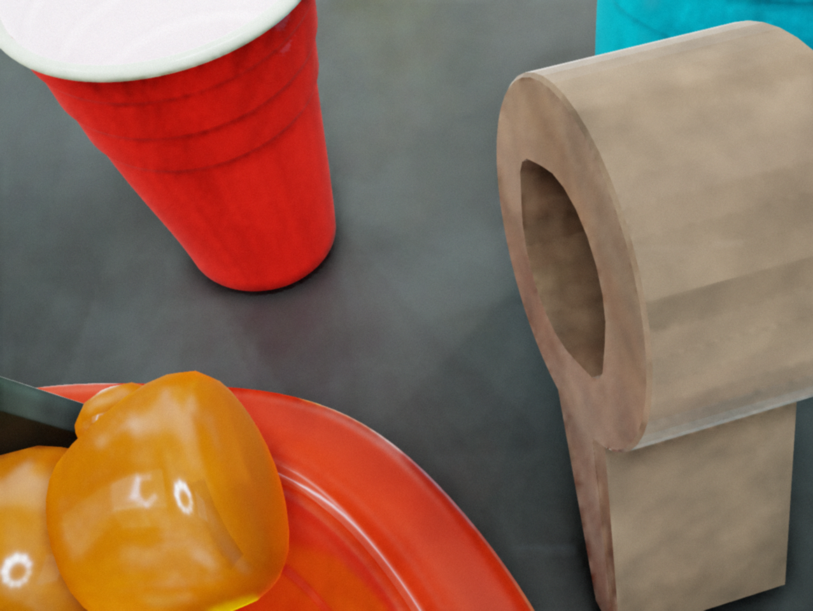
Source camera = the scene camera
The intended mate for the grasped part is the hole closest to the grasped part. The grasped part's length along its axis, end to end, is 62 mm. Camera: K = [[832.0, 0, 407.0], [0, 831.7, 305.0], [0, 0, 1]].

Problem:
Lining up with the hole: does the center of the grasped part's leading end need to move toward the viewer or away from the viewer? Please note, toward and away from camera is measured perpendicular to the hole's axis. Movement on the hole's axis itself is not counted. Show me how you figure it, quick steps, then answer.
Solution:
Leading end at (254, 465), hole at (558, 266)
Gap along the axis ≈ 58.0 mm
Pushed straight in, it lands at (619, 362)
Its miss has a component of 31.5 px toward the viewer
Scale that way ≈ 1.87 px/mm
Offset = 31.5 / 1.87 = 16.8 mm
=> Away
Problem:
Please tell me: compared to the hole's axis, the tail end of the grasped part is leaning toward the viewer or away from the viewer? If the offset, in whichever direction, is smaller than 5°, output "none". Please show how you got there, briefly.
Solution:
If it were straight, the grasped part would be seen about 97° from end-on
It's seen about 106° from end-on
Its tail end leans 106 - 97 = 9° away from the viewer, so its leading end points toward the viewer
=> Away
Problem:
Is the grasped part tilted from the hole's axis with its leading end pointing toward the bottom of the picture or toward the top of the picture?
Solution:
Up
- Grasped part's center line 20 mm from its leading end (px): (133, 518)
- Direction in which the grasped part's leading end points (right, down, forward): [0.91, -0.40, -0.05]
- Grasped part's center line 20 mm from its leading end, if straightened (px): (119, 503)
